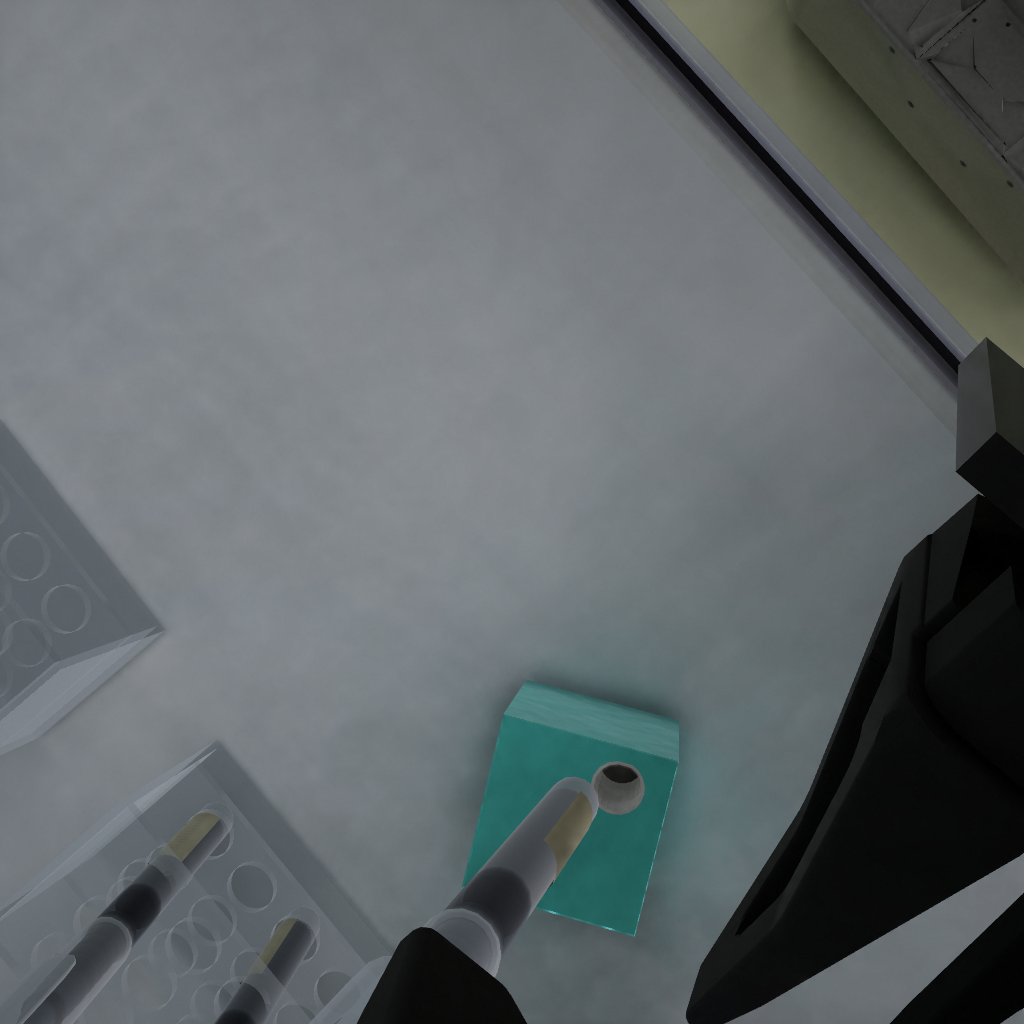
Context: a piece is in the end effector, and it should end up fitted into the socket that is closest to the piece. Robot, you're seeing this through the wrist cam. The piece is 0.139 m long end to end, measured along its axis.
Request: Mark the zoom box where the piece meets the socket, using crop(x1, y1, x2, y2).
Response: crop(500, 630, 770, 900)
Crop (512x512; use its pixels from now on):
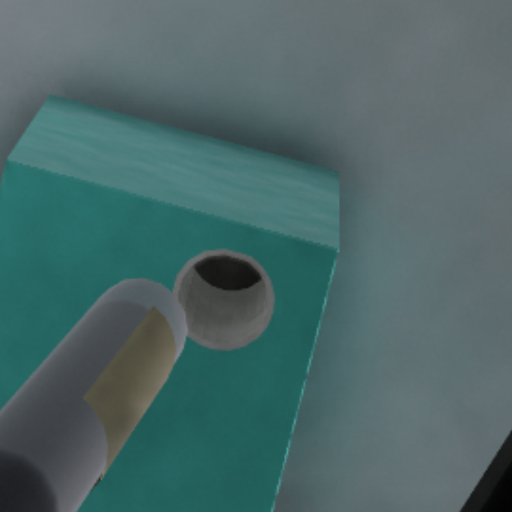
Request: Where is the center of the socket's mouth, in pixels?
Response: (222, 298)
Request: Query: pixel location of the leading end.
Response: (145, 319)
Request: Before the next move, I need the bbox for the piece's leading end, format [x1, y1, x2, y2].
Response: [101, 275, 188, 363]
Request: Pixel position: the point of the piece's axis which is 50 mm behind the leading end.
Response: (31, 467)
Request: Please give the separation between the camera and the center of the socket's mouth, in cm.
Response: 28.2 cm
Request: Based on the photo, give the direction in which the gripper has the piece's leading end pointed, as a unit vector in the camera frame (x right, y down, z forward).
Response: [0.23, -0.01, 0.97]
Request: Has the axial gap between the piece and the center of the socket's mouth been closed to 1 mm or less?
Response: no
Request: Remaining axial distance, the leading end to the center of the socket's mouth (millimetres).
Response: 40.2 mm
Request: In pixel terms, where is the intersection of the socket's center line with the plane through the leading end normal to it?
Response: (202, 405)
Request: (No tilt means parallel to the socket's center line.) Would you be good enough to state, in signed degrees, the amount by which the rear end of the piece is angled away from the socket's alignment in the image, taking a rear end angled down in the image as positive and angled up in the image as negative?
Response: -2.0°
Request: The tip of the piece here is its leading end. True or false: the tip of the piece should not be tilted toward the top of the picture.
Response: False
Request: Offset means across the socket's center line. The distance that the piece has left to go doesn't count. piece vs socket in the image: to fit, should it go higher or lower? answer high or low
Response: low
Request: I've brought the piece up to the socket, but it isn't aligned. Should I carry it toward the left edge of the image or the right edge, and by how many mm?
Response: The right edge, 5.9 mm
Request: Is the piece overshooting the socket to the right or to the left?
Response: left
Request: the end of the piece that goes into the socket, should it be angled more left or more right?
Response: left
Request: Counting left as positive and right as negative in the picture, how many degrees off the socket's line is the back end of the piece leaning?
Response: 5.8°
